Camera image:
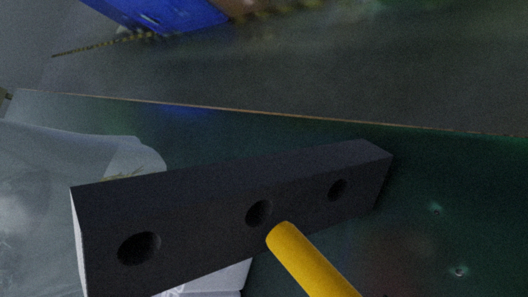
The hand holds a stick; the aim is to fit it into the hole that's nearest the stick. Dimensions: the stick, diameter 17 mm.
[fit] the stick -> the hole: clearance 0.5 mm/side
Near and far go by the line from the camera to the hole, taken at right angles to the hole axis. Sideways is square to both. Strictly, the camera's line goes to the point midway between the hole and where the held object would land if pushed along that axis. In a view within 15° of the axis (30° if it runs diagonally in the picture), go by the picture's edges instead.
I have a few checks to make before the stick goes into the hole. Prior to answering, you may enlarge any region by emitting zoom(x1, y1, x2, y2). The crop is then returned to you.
zoom(210, 137, 370, 297)
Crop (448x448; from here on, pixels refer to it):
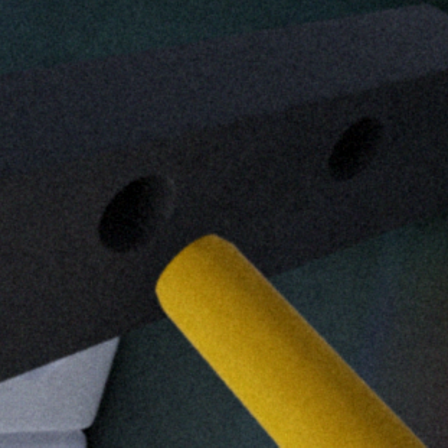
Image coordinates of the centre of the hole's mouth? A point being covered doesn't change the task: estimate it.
(138, 214)
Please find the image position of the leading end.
(188, 265)
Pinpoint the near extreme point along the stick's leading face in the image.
(176, 253)
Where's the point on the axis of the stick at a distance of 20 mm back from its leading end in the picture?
(263, 349)
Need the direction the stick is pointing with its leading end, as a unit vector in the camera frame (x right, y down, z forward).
[-0.62, -0.57, 0.54]
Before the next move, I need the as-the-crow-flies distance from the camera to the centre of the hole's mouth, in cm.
17.4 cm
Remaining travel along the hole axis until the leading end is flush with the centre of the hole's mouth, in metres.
0.014 m
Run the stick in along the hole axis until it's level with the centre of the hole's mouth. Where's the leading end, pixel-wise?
(144, 218)
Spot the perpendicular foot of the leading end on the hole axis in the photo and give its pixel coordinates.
(182, 261)
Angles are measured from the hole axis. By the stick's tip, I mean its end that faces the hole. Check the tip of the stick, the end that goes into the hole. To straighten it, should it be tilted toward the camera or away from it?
Away from it
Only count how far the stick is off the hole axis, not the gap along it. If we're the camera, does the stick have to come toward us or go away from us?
toward us
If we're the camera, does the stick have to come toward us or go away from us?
toward us
